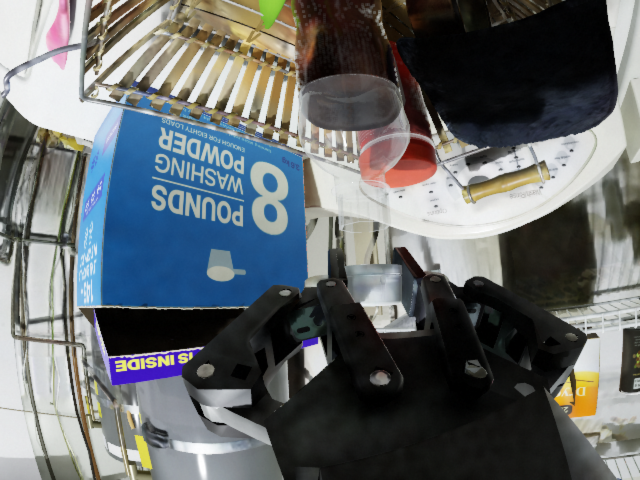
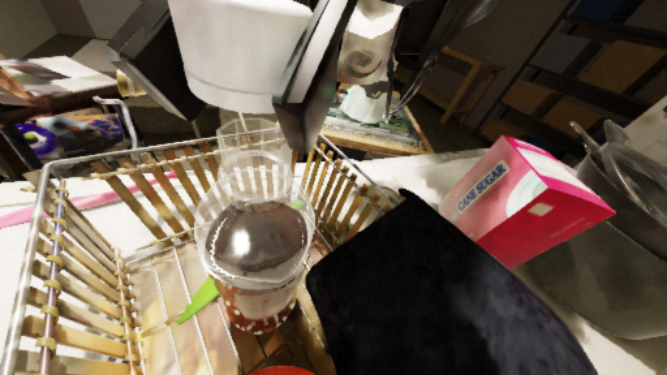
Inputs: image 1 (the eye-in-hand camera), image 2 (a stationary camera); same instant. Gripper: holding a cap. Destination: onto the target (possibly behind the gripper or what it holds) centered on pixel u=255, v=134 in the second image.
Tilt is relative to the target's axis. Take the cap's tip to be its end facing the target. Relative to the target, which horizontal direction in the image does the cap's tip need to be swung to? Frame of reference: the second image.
Left
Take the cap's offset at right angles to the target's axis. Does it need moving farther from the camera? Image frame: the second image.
Yes.
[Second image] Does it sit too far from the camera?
No.
